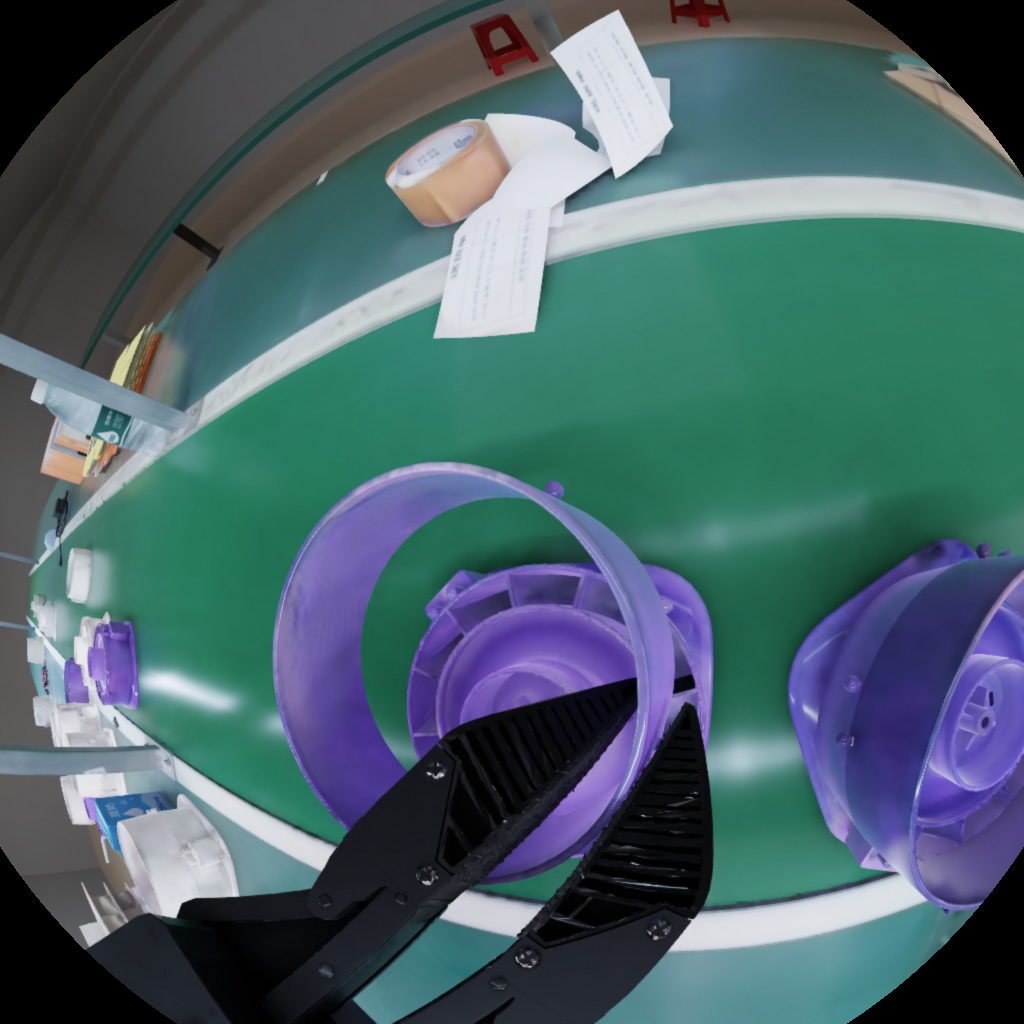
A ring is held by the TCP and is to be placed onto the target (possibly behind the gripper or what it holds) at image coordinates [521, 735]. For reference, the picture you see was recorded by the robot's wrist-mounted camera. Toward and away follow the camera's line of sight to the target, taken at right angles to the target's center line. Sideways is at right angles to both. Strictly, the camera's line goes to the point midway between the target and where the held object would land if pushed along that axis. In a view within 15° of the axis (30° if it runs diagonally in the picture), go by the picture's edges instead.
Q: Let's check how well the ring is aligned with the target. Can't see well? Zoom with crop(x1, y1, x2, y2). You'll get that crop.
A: crop(280, 430, 820, 970)
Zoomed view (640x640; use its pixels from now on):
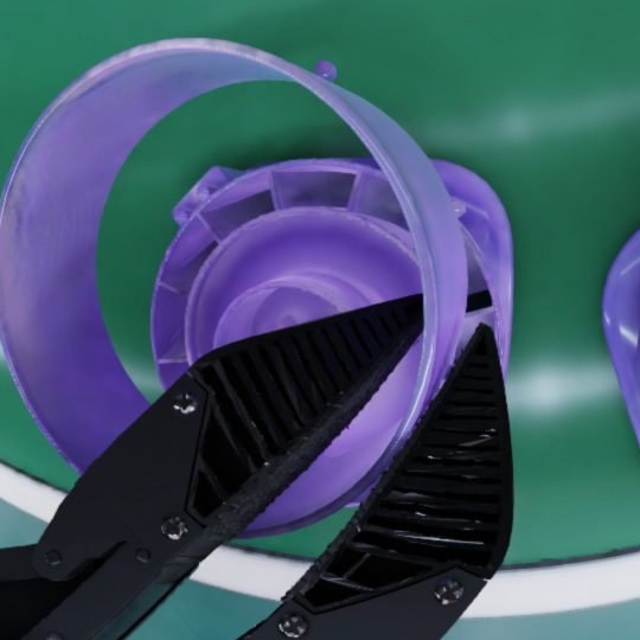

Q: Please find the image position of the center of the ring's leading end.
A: (249, 279)

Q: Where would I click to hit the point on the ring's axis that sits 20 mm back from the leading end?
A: (216, 288)

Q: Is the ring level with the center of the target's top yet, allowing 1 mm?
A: yes

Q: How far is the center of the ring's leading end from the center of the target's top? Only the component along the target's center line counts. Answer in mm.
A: 1.0 mm

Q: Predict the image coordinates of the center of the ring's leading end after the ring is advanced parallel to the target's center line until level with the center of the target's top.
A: (250, 279)

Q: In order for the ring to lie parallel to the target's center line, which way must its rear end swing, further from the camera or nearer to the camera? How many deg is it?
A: 0°

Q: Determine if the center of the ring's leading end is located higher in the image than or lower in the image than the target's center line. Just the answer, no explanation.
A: higher

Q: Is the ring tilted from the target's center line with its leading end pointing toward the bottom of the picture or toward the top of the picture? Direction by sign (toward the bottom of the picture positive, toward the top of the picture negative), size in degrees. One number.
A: -1
